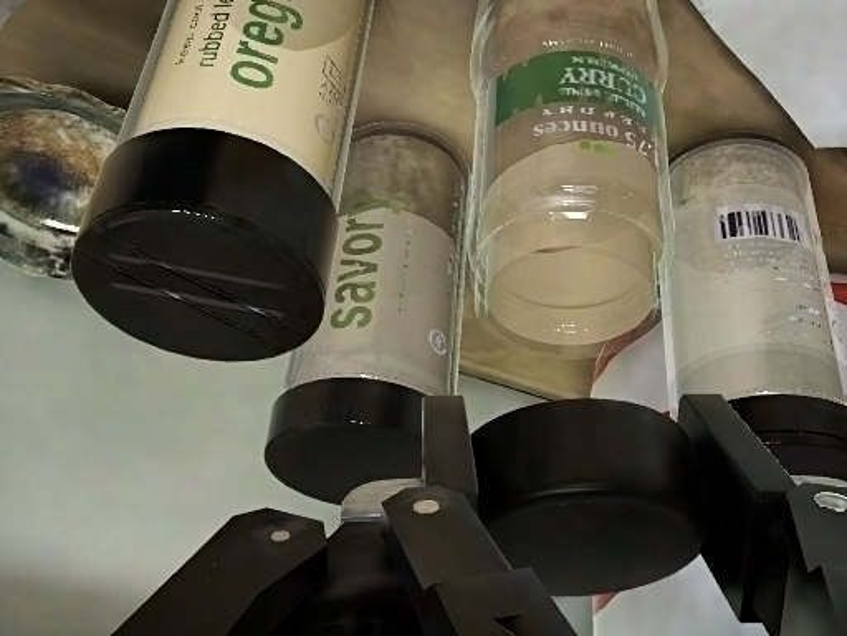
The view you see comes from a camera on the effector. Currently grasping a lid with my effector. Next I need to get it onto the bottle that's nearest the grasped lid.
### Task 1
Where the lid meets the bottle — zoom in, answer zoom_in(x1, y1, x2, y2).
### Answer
zoom_in(357, 90, 847, 580)
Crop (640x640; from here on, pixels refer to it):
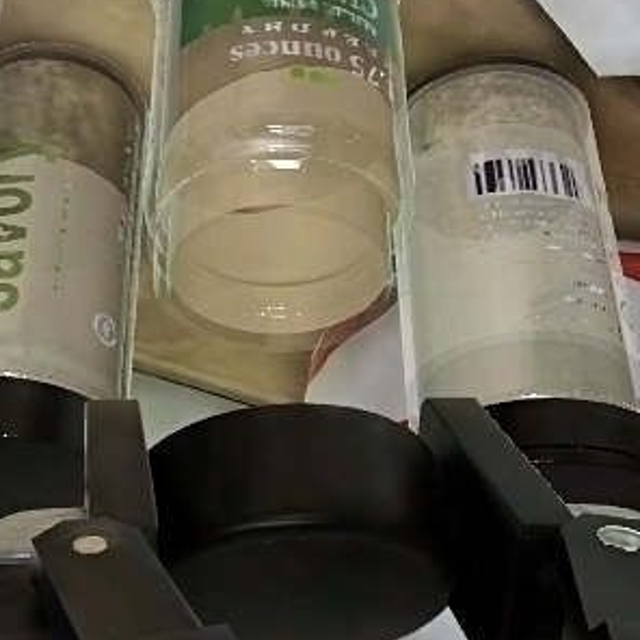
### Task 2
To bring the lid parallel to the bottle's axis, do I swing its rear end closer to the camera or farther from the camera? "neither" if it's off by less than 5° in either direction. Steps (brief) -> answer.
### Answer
If it were straight, the lid would be seen about 63° from end-on
It's seen about 61° from end-on
Its rear end leans 63 - 61 = 2° closer to the camera, so its leading end points farther from the camera
=> neither
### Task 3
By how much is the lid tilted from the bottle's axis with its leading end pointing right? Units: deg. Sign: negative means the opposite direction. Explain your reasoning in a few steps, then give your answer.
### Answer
Leading end at (280, 485)
10 mm back along its center line: (287, 553)
If it were straight, that would be at (280, 555)
The difference has a component of 7.0 px right
At about 7.89 px/mm, that's 7.0 / 7.89 = 0.9 mm
Its rear end leans asin(0.9 / 10) = 5° that way, so its leading end points left
=> -5
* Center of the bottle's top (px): (278, 284)
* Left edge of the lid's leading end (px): (127, 495)
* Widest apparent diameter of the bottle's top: 255 px
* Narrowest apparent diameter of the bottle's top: 147 px
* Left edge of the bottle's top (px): (152, 285)
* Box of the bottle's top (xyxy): [152, 204, 407, 352]
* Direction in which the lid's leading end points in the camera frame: [0.00, -0.79, 0.62]
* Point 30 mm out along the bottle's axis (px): (279, 464)
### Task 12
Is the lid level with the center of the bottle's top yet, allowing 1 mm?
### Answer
No
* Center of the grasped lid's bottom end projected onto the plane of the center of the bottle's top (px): (278, 283)
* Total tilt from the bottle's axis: 6°
